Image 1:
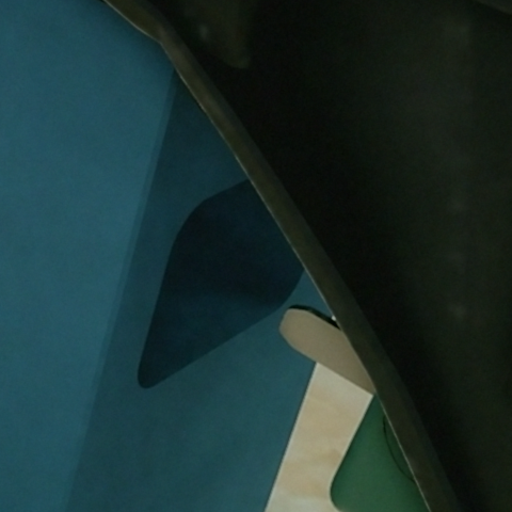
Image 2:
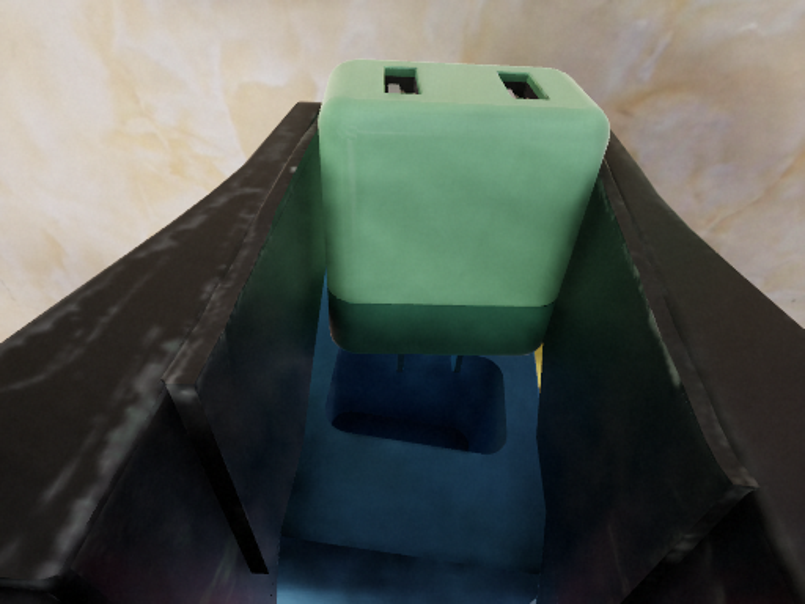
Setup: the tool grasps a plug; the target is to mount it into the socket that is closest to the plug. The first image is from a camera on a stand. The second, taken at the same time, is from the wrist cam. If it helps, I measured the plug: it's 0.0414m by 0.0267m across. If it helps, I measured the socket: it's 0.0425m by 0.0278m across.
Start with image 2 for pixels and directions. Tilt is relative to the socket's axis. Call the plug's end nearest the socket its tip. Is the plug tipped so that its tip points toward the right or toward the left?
Its tip points toward the right.
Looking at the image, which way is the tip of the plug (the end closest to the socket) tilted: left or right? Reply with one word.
right
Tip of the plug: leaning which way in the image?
Right
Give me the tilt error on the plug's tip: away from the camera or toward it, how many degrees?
Toward the camera, 5°
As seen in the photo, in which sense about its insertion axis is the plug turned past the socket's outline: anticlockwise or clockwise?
anticlockwise
